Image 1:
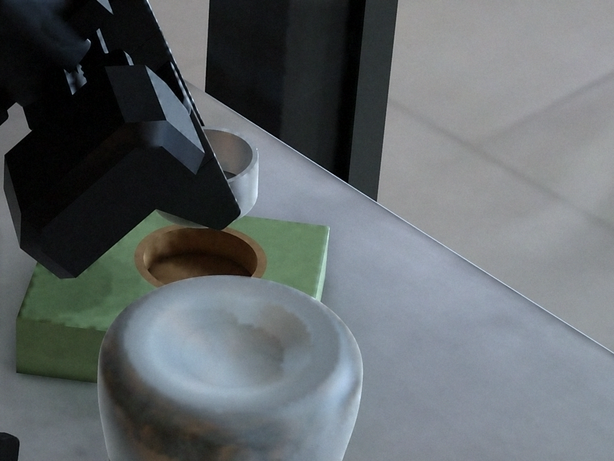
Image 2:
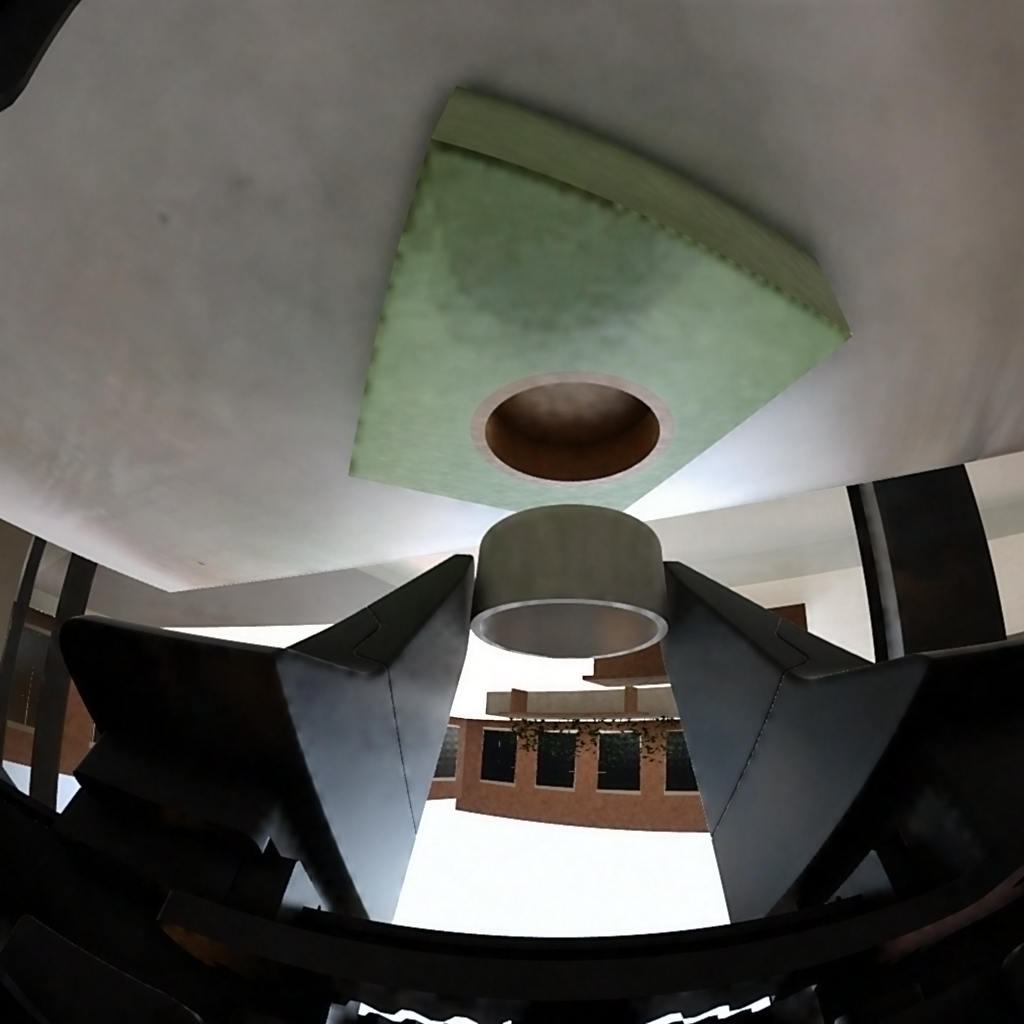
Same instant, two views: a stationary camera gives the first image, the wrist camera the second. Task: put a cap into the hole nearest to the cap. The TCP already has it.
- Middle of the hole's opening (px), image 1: (200, 259)
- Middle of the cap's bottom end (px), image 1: (204, 199)
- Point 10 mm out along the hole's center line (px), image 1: (201, 236)
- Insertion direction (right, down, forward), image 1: [-0.07, 0.81, 0.58]
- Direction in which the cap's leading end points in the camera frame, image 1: [0.02, 0.80, 0.60]
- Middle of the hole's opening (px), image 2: (572, 439)
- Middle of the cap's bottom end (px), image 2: (571, 546)
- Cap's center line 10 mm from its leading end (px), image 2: (570, 590)
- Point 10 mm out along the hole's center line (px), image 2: (572, 476)
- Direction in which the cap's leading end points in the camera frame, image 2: [0.07, -0.86, 0.50]
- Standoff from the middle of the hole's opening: 27 mm
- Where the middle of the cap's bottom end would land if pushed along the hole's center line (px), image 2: (571, 439)
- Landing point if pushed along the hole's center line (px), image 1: (201, 259)
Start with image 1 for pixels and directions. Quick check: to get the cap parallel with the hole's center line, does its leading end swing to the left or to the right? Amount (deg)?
5 degrees left
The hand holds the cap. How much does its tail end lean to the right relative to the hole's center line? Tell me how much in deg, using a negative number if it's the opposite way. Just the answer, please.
-5
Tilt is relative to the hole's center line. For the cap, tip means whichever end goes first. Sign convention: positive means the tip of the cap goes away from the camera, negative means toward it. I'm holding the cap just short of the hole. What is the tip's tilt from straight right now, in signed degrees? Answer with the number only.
2
